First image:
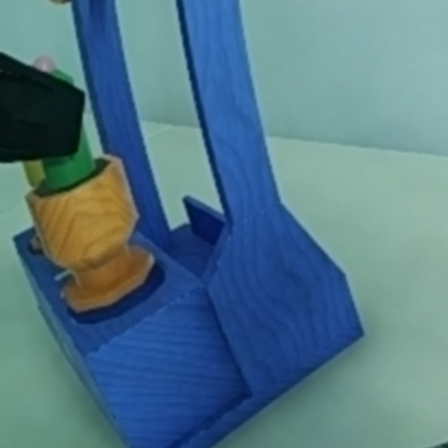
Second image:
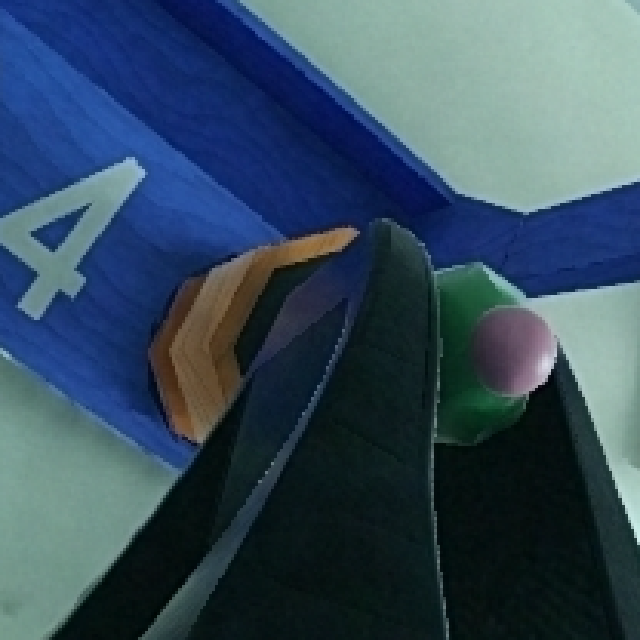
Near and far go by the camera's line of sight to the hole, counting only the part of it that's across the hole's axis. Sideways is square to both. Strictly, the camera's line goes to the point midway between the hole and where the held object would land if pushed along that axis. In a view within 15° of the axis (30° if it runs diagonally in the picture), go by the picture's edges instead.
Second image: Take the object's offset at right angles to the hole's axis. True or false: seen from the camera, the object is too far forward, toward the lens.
True

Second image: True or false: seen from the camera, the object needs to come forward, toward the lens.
False

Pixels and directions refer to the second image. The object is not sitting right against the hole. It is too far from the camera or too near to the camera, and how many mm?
Too near to the camera, by 2.9 mm.
